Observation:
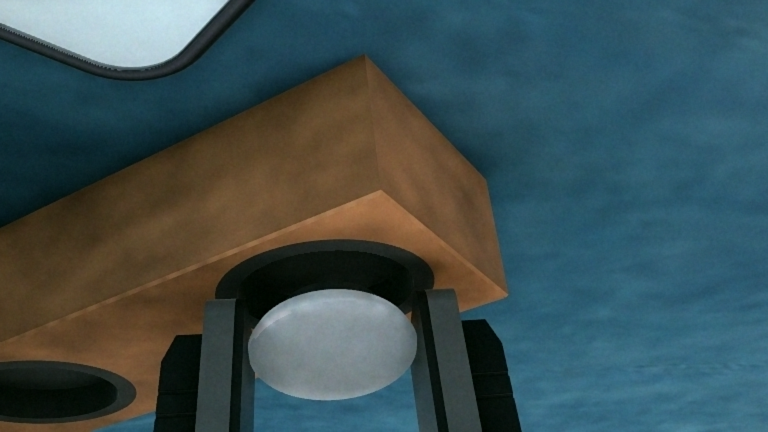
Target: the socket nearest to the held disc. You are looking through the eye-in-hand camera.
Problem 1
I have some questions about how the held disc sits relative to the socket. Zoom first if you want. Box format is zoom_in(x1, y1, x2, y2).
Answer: zoom_in(160, 52, 540, 432)
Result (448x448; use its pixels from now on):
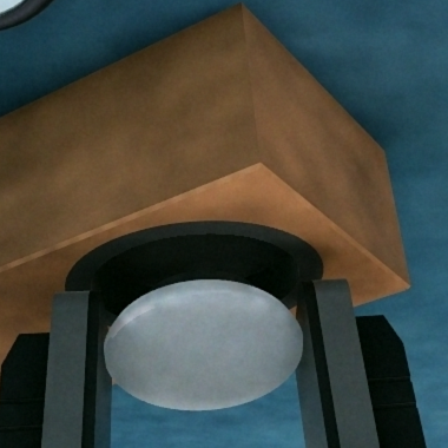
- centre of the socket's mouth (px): (195, 283)
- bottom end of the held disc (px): (202, 310)
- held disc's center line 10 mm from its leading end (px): (205, 364)
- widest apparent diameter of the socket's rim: 209 px
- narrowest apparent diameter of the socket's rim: 91 px
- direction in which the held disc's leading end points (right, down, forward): [-0.09, -0.72, 0.69]
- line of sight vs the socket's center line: 64.5 degrees
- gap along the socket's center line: 5.3 mm
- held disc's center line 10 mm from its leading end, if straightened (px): (206, 372)
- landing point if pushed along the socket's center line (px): (199, 279)
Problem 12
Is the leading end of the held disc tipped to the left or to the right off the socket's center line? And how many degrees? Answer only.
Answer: 1.1 degrees right
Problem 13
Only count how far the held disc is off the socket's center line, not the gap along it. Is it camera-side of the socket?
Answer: Yes.
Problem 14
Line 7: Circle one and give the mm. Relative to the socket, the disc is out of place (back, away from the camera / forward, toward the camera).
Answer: Forward, toward the camera, 1.6 mm
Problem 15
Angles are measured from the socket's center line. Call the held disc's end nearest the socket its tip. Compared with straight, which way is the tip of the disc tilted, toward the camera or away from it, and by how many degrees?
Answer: Away from the camera, 13.4°
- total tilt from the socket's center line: 13.5 degrees
